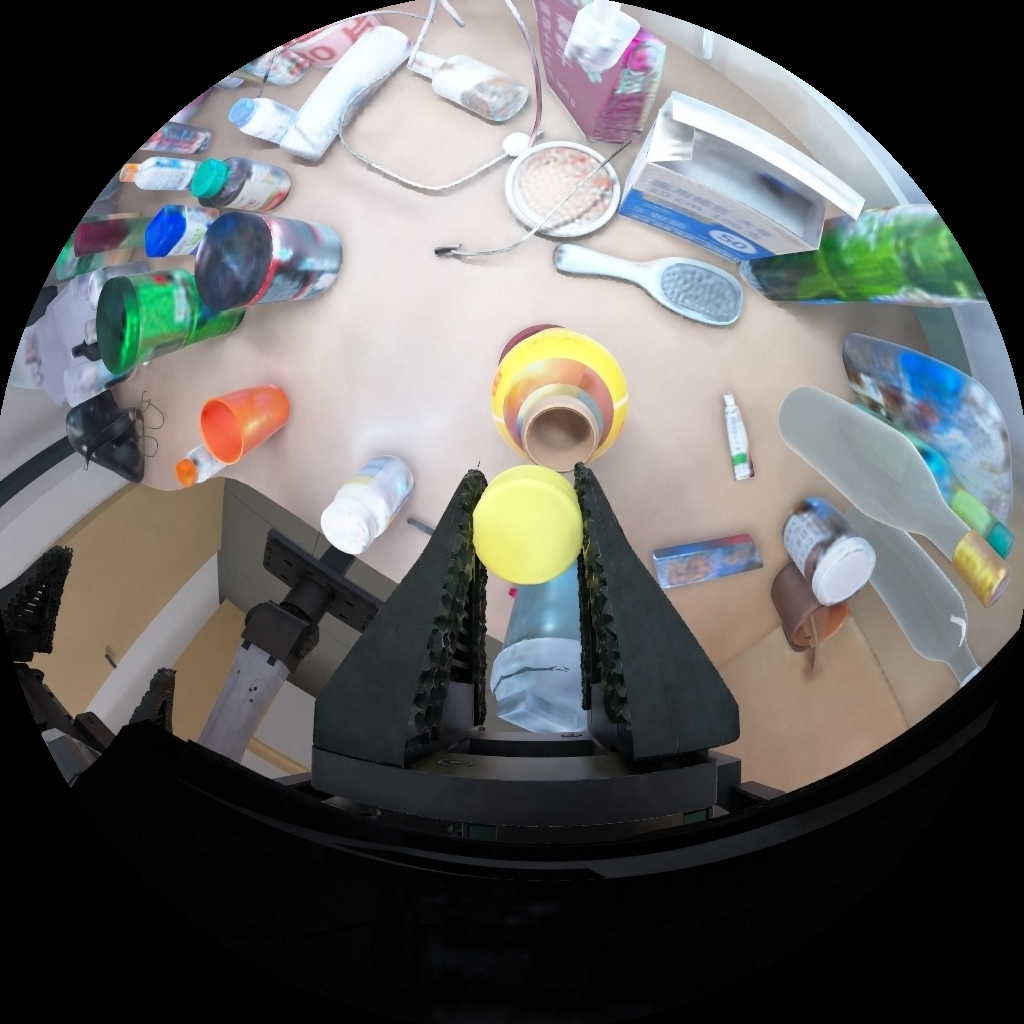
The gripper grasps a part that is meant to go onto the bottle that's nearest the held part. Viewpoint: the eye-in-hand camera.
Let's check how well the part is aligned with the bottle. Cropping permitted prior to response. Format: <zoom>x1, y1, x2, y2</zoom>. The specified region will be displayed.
<zoom>390, 360, 660, 630</zoom>
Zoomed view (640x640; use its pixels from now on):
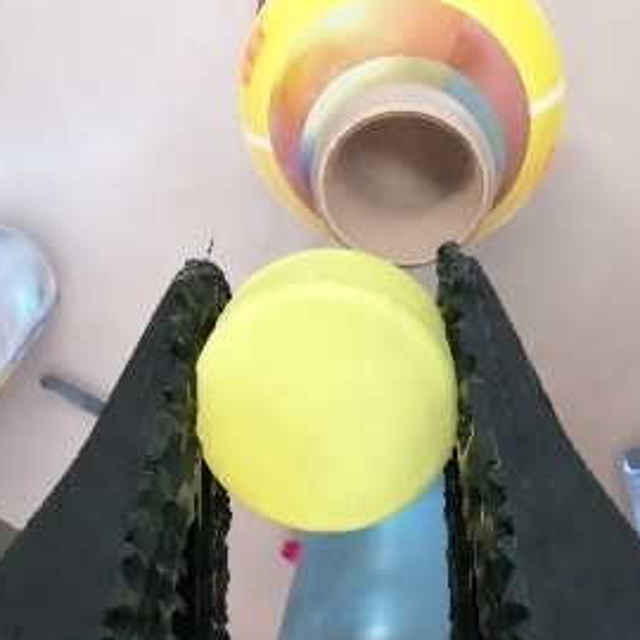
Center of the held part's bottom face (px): (332, 367)
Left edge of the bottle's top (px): (315, 182)
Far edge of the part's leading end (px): (323, 475)
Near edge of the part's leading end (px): (341, 247)
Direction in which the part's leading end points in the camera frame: [0.11, -0.32, 0.94]
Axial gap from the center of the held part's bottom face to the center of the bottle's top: 24 mm
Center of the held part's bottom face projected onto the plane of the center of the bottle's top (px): (344, 282)
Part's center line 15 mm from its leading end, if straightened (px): (321, 437)
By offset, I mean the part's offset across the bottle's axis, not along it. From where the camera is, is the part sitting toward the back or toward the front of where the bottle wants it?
back
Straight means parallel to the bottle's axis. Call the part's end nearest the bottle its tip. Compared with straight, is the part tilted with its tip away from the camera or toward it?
It's tilted with its tip away from the camera.
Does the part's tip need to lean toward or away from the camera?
It needs to lean toward the camera.
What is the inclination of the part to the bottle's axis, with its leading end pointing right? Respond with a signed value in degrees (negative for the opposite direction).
0
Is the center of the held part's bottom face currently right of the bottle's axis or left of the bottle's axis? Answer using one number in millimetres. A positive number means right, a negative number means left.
-7
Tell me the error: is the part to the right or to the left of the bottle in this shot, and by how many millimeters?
To the left, 7 millimeters
